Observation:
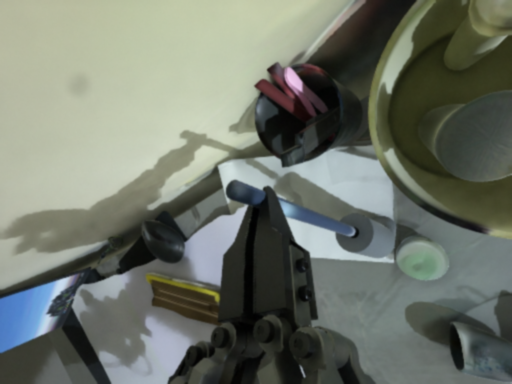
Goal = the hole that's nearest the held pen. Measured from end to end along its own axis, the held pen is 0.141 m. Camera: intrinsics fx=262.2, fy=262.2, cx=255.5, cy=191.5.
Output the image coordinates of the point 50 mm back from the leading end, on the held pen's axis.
(324, 222)
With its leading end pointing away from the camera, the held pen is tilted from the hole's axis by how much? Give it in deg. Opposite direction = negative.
4.7
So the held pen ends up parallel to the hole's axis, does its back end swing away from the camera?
yes
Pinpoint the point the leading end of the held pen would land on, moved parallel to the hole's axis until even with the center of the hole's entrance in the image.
(353, 232)
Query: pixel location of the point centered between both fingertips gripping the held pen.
(264, 185)
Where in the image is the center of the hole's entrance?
(353, 232)
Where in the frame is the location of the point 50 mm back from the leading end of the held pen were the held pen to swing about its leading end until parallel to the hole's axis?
(319, 219)
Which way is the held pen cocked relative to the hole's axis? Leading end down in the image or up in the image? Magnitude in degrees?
up, 0.3 degrees
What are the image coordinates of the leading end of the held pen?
(350, 231)
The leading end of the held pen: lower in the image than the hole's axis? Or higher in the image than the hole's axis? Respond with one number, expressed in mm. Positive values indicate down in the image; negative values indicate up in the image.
0
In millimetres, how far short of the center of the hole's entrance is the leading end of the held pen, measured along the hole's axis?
6 mm
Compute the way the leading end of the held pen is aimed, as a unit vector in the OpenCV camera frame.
[0.62, 0.24, 0.75]
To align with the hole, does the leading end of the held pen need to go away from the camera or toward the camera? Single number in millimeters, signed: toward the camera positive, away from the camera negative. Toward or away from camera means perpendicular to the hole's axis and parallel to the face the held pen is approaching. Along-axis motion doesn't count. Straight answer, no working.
0
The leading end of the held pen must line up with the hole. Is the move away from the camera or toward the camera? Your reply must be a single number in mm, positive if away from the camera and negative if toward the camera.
0
